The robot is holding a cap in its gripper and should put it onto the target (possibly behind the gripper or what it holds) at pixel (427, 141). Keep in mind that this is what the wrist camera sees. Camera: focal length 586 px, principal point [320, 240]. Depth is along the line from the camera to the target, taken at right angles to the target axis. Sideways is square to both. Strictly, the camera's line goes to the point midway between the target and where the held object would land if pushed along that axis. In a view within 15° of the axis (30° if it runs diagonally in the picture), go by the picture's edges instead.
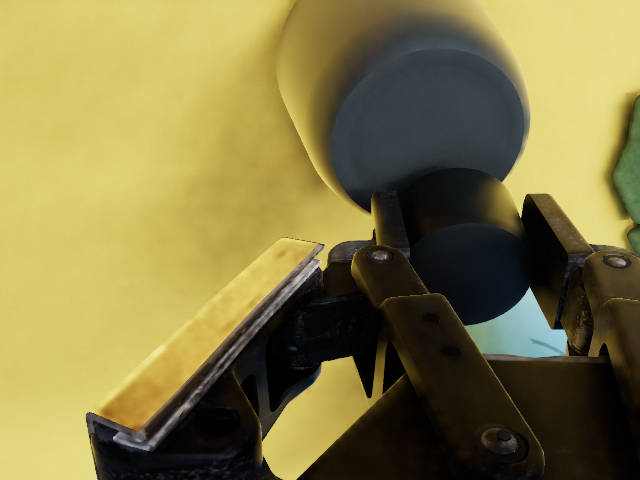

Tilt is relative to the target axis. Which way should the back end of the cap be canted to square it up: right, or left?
It should be canted right.

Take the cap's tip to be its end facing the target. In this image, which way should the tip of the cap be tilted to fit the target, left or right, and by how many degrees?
Left, 7 degrees

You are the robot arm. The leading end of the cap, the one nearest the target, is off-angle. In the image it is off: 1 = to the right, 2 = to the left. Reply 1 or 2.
1

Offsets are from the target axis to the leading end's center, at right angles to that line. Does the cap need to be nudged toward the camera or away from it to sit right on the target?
Toward it
